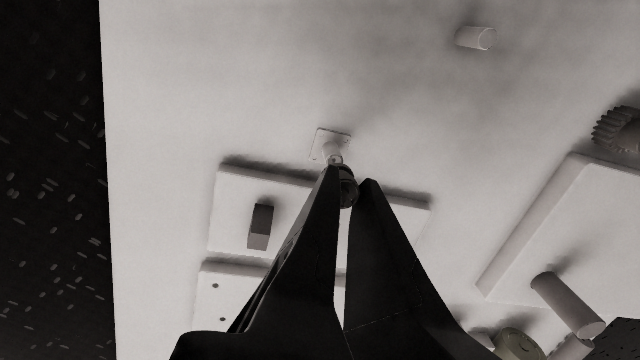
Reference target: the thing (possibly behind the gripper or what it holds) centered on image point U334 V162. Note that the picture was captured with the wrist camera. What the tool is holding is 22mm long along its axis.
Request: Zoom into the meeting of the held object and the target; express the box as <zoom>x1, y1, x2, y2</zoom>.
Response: <zoom>290, 140, 390, 240</zoom>
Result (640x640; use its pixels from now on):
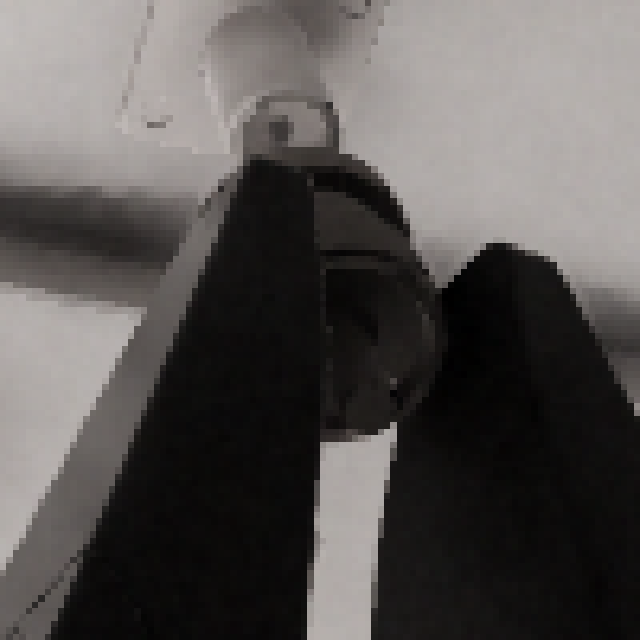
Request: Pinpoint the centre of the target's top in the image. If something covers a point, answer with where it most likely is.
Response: [284, 141]
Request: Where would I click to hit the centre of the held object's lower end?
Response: [296, 243]
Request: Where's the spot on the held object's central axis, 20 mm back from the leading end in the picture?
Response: [361, 392]
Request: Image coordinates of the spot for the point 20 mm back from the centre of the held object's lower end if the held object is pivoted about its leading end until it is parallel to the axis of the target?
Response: [349, 406]
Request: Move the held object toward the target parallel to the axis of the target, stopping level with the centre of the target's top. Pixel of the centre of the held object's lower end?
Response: [278, 188]
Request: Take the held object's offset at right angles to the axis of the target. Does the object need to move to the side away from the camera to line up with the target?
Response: No
